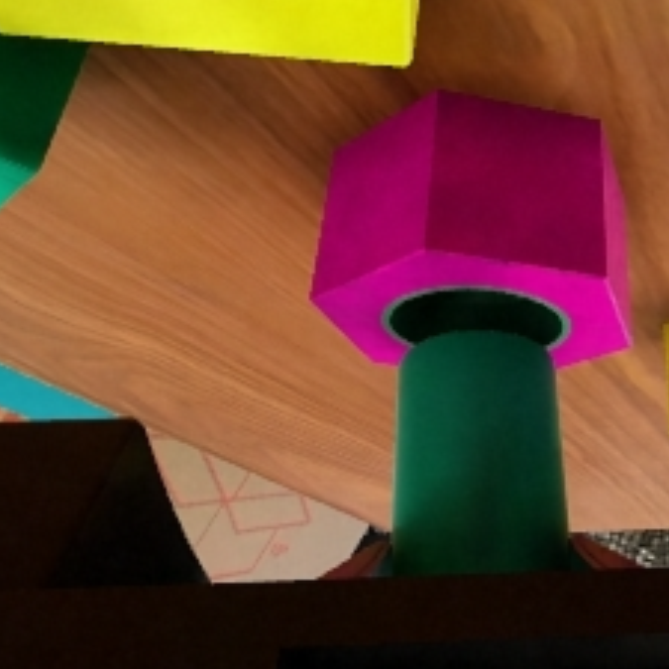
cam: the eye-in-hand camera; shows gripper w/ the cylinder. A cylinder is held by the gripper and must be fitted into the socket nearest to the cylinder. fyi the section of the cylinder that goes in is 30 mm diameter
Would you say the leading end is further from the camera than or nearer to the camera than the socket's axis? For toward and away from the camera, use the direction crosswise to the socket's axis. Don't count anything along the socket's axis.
Further

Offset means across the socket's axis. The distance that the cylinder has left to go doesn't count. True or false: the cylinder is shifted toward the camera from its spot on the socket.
False

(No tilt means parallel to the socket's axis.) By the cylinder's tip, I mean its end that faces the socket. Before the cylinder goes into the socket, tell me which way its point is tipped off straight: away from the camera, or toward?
Away

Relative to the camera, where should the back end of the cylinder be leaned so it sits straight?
Away from the camera

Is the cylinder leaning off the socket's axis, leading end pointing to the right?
No
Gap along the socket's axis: 4.2 mm
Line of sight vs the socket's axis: 68°
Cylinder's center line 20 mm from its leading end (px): (478, 472)
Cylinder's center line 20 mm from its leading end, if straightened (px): (471, 476)
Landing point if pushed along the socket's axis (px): (477, 344)
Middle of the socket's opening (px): (476, 326)
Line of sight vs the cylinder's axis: 64°
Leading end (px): (476, 365)
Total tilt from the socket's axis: 7°
